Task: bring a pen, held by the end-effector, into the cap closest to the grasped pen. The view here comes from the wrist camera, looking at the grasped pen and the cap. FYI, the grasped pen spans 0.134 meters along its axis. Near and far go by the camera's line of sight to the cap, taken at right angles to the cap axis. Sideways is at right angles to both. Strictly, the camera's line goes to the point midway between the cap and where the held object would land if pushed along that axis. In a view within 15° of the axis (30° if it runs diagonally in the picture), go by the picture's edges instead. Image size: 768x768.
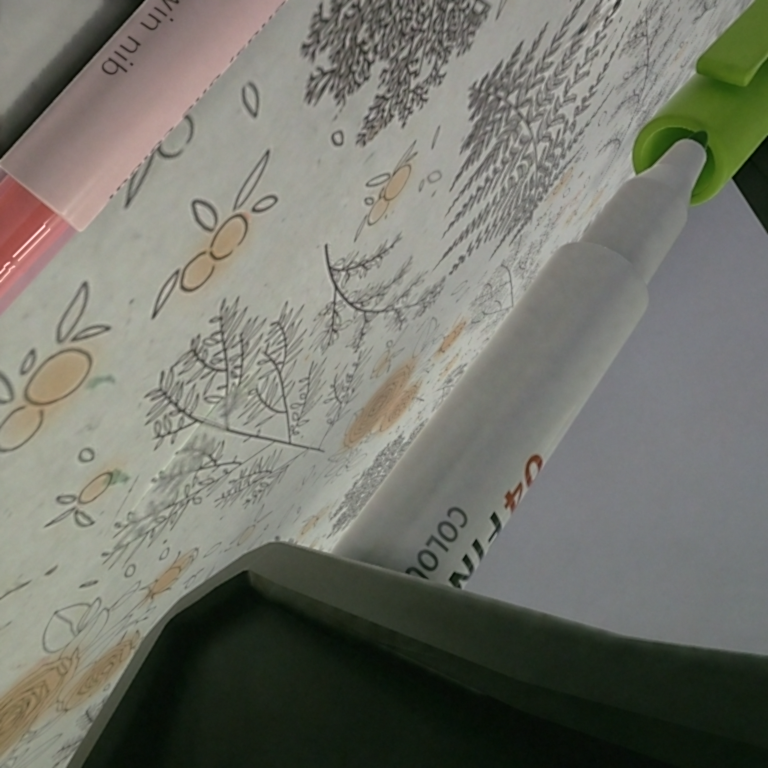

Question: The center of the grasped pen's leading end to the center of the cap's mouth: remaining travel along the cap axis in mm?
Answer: 0.6 mm
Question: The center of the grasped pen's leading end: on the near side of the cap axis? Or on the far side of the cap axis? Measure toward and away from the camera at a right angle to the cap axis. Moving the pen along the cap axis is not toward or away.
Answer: near side
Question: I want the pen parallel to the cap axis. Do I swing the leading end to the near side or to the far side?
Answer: far side
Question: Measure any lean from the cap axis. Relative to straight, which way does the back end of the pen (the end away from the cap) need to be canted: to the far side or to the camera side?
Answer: Camera side
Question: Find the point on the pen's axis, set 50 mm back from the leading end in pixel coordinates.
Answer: (449, 496)
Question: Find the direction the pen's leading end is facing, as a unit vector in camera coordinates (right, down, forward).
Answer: [0.57, -0.72, 0.38]
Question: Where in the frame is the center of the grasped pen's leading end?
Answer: (704, 132)
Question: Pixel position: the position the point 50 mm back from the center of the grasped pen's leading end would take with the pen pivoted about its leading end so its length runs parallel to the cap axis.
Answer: (433, 425)
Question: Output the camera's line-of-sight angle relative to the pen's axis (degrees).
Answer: 42 degrees
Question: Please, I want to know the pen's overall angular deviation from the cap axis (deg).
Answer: 11 degrees
